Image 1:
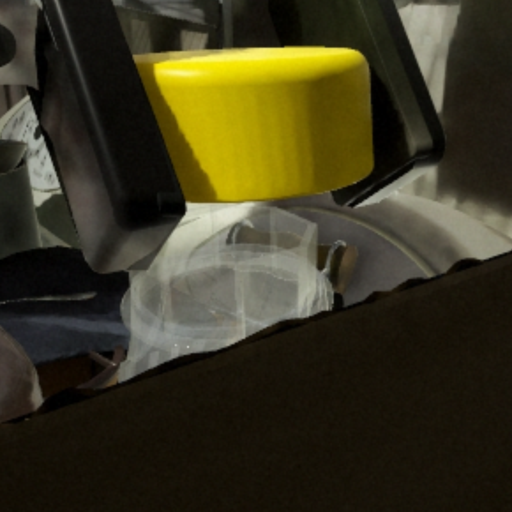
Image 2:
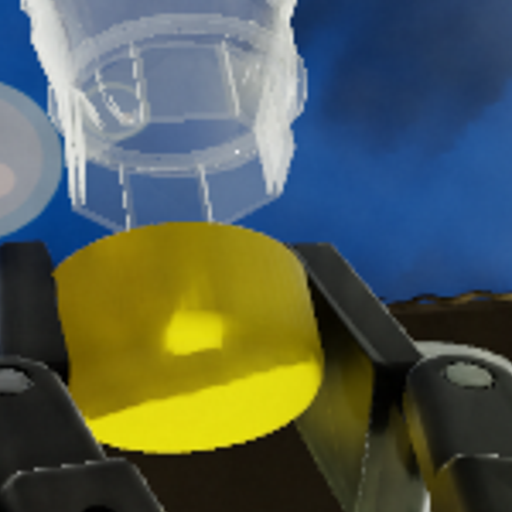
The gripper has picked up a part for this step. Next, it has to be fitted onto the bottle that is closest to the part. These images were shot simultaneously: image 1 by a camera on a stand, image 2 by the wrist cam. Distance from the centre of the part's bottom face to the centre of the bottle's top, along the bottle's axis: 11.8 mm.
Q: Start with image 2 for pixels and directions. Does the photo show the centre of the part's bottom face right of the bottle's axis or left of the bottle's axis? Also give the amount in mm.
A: left, 3.5 mm
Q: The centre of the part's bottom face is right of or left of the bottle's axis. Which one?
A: left
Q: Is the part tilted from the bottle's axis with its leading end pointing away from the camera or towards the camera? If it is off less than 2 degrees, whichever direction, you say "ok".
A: away
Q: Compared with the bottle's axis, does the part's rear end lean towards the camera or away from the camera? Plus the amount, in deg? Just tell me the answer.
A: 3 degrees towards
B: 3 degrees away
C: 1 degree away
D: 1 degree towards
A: A
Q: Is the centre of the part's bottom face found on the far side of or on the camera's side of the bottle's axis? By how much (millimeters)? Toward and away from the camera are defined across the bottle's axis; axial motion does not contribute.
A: far side, 9.3 mm
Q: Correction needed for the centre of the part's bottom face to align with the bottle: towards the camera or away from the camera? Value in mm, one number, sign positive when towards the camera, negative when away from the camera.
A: 9.3
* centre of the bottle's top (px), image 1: [224, 230]
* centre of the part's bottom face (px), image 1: [244, 172]
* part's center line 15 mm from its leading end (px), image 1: [235, 60]
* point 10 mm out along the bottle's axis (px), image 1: [221, 169]
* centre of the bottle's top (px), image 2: [180, 179]
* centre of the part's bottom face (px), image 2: [172, 294]
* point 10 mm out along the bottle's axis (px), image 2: [191, 244]
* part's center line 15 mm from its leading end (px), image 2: [187, 394]
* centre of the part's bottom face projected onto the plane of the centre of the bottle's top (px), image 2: [160, 220]
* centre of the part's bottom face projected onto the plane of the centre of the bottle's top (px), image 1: [247, 250]
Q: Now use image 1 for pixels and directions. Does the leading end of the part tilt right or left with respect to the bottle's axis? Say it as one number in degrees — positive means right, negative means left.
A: 2
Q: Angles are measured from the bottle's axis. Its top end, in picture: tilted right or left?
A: left
